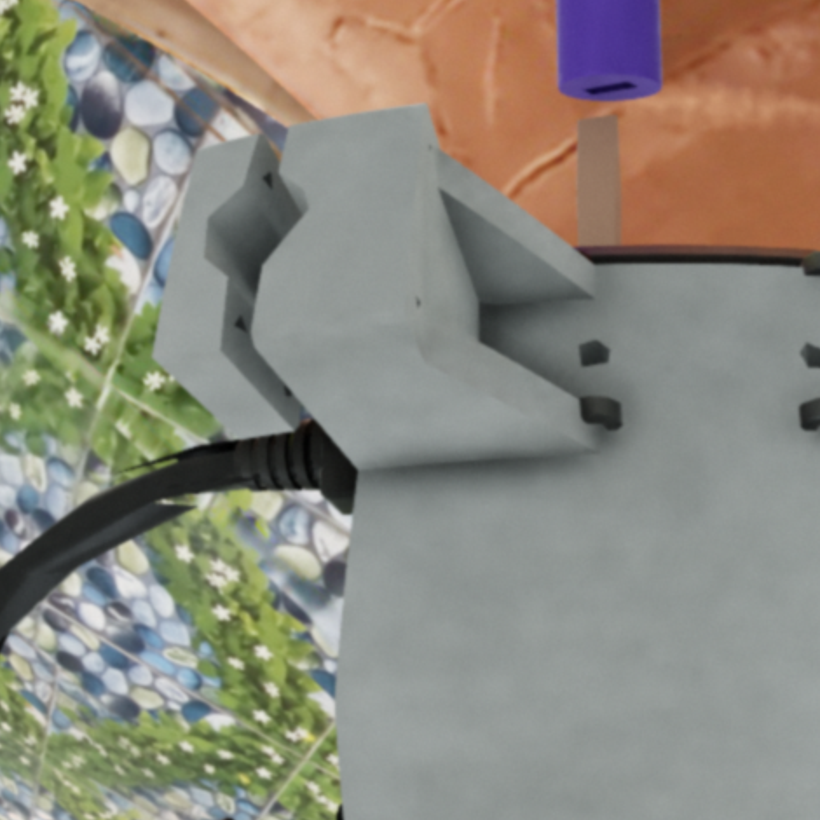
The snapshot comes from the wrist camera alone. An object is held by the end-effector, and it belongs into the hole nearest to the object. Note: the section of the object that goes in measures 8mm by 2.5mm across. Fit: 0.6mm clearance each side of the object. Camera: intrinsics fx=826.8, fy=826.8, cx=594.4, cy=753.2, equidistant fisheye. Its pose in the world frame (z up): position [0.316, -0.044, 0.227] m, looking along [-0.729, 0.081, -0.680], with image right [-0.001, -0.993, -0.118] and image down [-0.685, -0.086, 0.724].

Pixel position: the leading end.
(597, 117)
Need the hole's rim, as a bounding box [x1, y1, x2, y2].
[581, 81, 638, 94]
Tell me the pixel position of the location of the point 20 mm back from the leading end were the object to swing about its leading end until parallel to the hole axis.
(599, 219)
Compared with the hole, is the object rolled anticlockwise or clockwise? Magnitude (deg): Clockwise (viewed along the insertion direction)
Clockwise, 4°
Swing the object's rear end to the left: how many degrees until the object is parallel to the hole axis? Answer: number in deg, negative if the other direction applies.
0
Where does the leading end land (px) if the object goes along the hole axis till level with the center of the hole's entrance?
(596, 94)
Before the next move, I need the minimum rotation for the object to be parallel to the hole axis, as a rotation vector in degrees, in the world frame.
[0, -1, 0]
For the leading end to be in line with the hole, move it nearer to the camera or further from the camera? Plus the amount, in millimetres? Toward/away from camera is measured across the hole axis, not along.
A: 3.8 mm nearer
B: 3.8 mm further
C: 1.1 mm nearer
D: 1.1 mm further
A
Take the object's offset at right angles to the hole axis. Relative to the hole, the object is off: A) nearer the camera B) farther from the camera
B
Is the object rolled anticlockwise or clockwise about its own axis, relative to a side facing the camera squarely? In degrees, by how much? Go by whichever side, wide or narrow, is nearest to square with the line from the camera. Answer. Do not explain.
Anticlockwise, 29°
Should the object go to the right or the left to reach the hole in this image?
The right
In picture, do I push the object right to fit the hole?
Yes
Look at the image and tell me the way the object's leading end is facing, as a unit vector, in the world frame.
[0.95, 0.05, -0.31]
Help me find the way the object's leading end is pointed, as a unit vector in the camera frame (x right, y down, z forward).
[-0.02, -0.88, -0.48]
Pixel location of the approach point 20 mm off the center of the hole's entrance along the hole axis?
(612, 190)
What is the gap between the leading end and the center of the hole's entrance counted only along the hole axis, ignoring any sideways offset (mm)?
4.7 mm
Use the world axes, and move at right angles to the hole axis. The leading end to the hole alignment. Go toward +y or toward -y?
-y
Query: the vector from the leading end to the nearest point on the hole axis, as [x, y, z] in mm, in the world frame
[1.2, -2.7, 3.4]
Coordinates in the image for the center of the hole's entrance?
(610, 88)
